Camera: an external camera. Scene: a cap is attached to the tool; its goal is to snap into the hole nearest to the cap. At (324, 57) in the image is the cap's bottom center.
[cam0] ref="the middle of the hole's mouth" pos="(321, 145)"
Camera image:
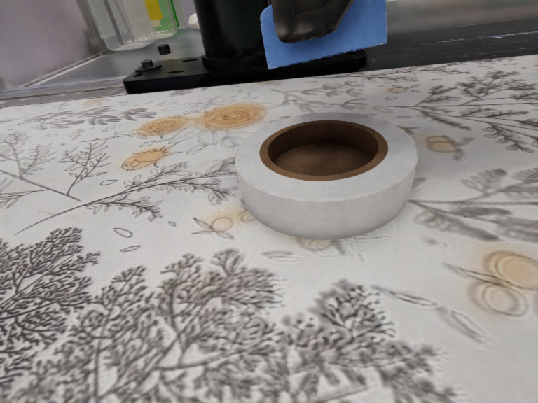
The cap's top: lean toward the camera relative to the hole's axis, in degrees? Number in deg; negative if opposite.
-13

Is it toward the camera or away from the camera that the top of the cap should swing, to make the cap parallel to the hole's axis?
Toward

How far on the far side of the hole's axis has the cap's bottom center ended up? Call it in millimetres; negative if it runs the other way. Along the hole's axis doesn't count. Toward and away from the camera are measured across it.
2.7

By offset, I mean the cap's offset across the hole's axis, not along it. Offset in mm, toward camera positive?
-2.7 mm

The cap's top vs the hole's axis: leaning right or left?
Left

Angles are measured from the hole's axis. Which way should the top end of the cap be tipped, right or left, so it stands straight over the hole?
It should be tipped right.
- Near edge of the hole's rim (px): (320, 175)
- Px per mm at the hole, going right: 3.1
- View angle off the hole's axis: 62°
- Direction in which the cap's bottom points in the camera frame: [0.20, 0.89, 0.40]
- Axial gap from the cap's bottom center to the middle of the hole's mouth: 26.0 mm
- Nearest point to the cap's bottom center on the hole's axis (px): (320, 60)
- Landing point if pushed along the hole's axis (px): (324, 141)
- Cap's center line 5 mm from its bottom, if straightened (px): (325, 37)
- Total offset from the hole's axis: 3.0 mm
